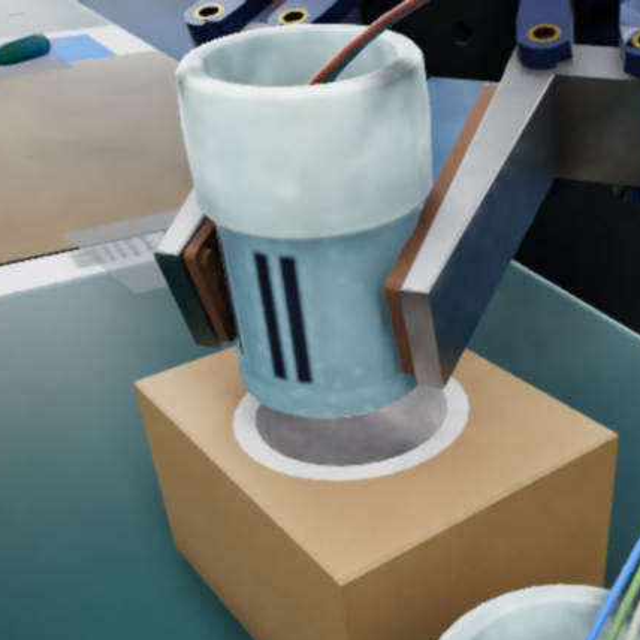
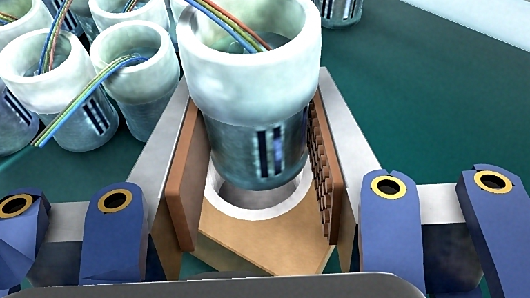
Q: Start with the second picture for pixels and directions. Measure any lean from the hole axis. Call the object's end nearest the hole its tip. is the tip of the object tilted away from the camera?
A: no
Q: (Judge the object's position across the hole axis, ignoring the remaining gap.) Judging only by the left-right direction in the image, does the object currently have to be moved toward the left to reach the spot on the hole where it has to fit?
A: Yes
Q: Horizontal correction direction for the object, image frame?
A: left
